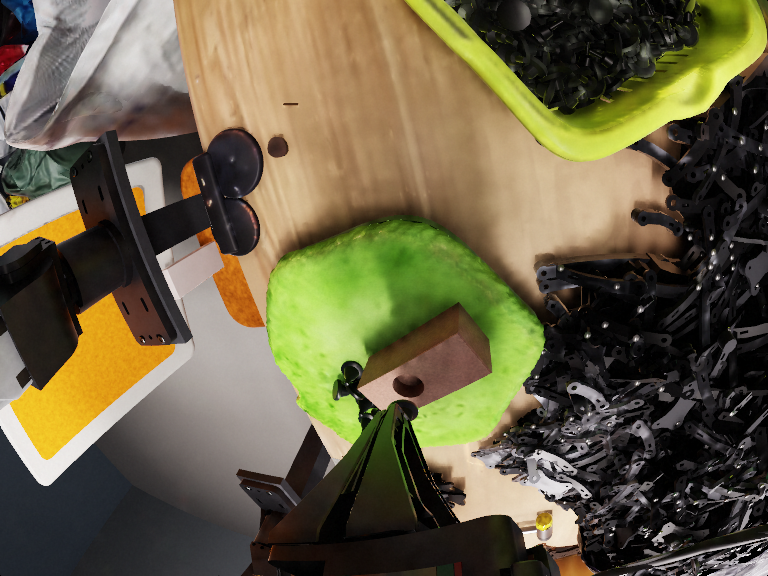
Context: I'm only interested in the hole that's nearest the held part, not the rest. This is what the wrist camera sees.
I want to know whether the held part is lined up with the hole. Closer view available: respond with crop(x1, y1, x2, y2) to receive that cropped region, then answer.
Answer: crop(360, 350, 460, 450)
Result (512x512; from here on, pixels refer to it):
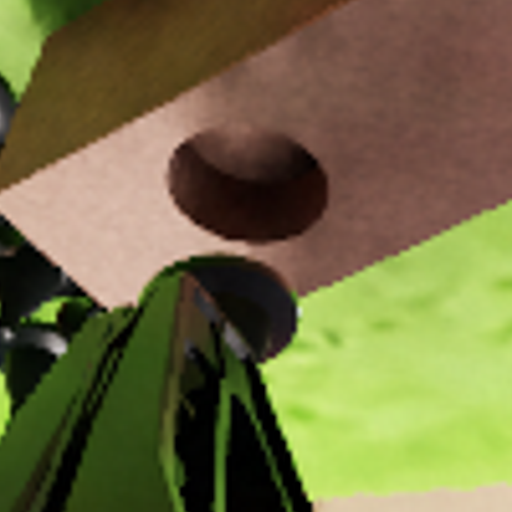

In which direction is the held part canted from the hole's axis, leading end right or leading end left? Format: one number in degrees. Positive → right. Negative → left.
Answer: -8.7

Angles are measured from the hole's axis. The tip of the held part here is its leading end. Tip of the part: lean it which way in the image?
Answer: Right

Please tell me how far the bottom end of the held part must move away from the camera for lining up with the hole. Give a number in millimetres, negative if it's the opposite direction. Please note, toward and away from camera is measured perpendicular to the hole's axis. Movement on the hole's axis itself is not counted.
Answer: 3.6

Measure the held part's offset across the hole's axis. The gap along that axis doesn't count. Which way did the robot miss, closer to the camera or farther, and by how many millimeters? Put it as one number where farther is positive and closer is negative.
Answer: -3.6 mm

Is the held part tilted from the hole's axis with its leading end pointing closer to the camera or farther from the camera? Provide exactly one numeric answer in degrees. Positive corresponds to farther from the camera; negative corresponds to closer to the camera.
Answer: 2.1

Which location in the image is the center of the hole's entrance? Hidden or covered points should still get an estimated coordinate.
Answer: [246, 186]

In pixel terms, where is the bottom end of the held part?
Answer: [218, 302]

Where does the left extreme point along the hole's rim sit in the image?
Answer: [165, 169]

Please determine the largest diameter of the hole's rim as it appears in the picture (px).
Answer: 165

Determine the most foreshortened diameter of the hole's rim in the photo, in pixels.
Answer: 117

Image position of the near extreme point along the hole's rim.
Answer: [259, 127]

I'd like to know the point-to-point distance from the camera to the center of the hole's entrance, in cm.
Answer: 18.6 cm

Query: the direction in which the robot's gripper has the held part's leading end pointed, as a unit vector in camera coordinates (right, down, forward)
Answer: [0.05, -0.44, 0.90]

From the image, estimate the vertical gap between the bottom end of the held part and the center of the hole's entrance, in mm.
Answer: 20.7

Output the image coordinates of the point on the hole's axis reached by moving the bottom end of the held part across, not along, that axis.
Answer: [216, 326]

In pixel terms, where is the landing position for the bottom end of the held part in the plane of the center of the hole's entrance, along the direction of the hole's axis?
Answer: [248, 162]
